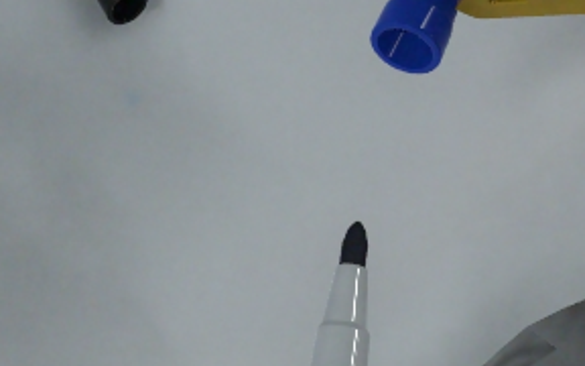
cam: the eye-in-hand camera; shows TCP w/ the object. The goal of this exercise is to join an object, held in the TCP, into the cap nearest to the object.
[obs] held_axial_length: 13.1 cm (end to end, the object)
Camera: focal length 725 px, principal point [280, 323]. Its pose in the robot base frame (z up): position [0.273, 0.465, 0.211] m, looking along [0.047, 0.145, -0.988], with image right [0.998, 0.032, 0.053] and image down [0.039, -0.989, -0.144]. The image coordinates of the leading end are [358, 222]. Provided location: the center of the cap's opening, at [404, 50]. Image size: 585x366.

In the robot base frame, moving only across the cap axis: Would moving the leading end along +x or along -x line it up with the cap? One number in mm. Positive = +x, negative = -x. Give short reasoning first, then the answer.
Move right ≈ -5.1 mm, along [0.92, -0.38, 0.01]
Move to the far side ≈ -1.4 mm, along [-0.01, -0.04, -1.00]
x: -5.1 × 0.92 + -1.4 × -0.01 = -4.7 mm
Final answer: -4.7

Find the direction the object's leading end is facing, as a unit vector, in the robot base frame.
[0.12, 0.99, -0.06]

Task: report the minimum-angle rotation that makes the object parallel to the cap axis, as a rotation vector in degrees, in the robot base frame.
[1, -1, -15]

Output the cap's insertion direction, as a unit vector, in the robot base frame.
[0.38, 0.92, -0.04]

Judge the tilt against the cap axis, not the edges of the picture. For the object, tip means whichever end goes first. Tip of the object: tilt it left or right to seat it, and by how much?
Right by 15°
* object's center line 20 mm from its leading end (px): [343, 331]
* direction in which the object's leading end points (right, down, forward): [0.15, -0.97, 0.21]
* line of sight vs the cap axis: 56°
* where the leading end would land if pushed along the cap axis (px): [427, 65]
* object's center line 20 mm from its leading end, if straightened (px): [313, 323]
